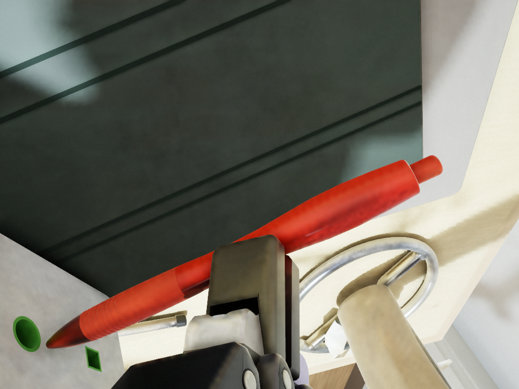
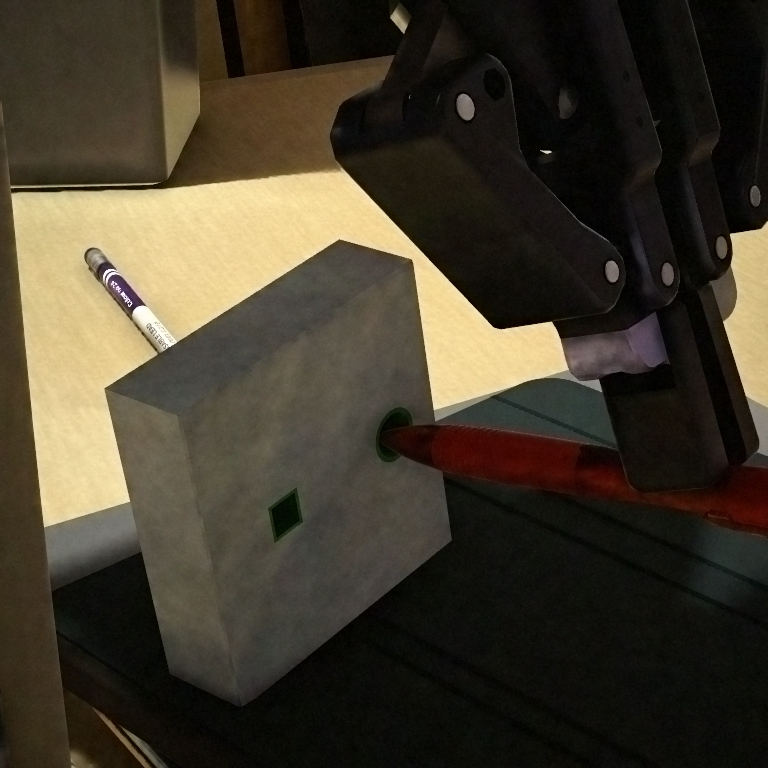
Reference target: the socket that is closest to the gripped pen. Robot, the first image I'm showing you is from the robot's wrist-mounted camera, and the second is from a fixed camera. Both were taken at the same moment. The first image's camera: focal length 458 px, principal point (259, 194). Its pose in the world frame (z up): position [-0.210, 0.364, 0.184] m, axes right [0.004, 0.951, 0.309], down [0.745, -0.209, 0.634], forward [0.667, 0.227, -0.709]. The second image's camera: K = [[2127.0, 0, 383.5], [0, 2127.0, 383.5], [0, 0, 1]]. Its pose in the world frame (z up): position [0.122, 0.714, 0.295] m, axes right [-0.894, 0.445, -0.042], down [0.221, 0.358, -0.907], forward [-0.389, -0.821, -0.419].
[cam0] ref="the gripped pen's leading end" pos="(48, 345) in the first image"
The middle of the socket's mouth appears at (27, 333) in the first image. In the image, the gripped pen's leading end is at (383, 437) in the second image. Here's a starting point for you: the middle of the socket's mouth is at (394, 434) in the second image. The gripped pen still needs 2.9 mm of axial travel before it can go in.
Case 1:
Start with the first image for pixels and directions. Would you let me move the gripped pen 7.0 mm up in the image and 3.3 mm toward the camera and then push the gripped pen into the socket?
Not yet. Swing the gripped pen's back end 2.8 deg up in the image and 7.6 deg away from the camera, pivoting on its leading end. Then make that move, and guide it straight in.
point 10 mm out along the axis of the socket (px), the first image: (52, 320)
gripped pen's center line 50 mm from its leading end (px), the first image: (169, 288)
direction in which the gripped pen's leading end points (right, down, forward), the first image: [-0.88, 0.43, 0.18]
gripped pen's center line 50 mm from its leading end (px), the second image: (565, 466)
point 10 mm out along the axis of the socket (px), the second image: (427, 446)
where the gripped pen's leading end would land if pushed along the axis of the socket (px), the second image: (373, 434)
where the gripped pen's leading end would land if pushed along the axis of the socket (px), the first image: (41, 348)
